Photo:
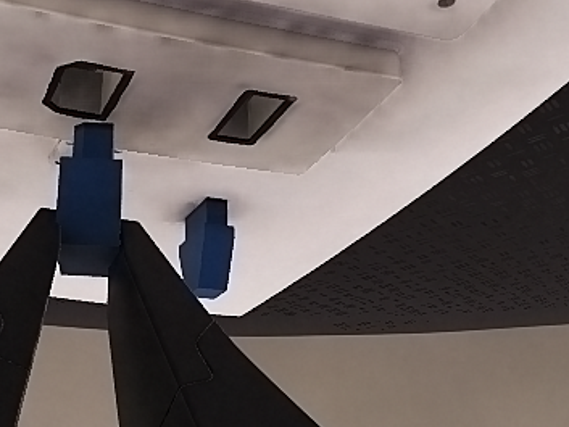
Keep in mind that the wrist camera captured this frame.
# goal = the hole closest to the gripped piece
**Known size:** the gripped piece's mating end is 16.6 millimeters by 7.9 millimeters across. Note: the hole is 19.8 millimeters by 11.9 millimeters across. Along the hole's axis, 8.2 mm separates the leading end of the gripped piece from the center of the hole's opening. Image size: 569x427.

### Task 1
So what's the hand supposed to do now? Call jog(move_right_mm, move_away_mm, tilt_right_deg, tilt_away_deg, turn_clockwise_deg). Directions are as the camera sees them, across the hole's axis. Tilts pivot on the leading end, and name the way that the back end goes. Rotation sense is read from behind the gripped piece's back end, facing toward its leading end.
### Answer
jog(-2.8, -5.7, 0, -1, 16)
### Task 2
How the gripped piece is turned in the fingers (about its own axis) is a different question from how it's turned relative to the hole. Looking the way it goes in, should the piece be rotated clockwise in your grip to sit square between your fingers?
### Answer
Yes
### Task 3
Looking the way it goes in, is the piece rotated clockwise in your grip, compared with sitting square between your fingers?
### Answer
No
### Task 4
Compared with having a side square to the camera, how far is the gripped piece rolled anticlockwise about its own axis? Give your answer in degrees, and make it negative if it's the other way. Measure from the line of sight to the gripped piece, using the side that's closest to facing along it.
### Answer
3
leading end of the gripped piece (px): (94, 140)
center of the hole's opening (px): (84, 91)
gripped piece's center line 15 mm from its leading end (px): (91, 206)
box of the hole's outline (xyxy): [46, 62, 125, 117]
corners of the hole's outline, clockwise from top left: (67, 62), (125, 74), (100, 117), (46, 107)
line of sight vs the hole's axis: 60°
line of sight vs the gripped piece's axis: 65°
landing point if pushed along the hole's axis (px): (97, 105)
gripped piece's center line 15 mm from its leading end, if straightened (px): (90, 206)
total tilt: 1°
